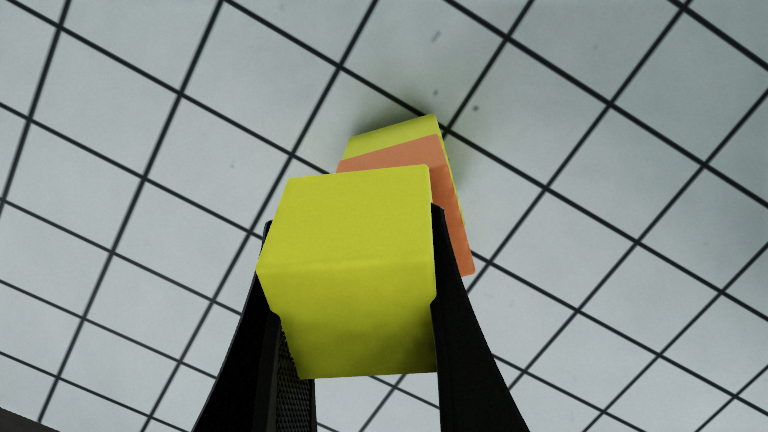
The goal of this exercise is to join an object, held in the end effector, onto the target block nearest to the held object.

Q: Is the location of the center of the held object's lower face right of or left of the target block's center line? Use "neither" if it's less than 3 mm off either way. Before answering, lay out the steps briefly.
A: Leading end at [368, 227], target block at [403, 237]
Gap along the axis ≈ 6.6 mm
Pushed straight on, it lands at [369, 216]
Its miss has a component of 35.0 px left
Scale that way ≈ 3.65 px/mm
Offset = 35.0 / 3.65 = 9.6 mm
=> Left
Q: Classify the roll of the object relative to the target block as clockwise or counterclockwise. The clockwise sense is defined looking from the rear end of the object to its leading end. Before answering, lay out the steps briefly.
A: Across its leading end, its midline runs from [303, 232] to [434, 221]
Matched to the target block, that would run from [306, 240] to [433, 213]
So it's rolled about 9° clockwise
=> Clockwise
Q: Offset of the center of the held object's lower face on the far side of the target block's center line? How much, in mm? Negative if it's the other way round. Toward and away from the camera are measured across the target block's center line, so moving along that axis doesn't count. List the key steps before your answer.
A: Leading end at [368, 227], target block at [403, 237]
Gap along the axis ≈ 6.6 mm
Pushed straight on, it lands at [369, 216]
Its miss has a component of 19.5 px towards the camera
Scale that way ≈ 3.32 px/mm
Offset = 19.5 / 3.32 = 5.9 mm
=> -5.9
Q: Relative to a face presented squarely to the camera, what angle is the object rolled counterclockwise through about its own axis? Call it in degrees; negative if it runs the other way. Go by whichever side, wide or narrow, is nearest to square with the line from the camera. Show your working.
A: Across its leading end, its midline runs from [303, 232] to [434, 221]
Square to the camera, that would run from [301, 218] to [434, 235]
So it's rolled about 15° counterclockwise
=> 15
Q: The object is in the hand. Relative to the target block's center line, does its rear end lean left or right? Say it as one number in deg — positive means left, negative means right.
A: 1
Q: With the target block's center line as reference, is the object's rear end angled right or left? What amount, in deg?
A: 1° left
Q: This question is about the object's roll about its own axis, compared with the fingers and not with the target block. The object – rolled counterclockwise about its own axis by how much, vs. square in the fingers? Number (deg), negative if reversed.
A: -1
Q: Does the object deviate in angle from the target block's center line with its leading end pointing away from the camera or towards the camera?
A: Towards
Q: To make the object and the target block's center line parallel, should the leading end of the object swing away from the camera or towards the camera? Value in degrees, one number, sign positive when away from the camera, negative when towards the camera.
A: 13
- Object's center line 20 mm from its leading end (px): [361, 279]
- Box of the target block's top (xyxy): [325, 163, 477, 303]
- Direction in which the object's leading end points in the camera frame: [0.05, -0.59, 0.81]
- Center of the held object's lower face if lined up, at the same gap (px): [404, 248]
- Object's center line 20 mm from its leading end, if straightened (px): [364, 263]
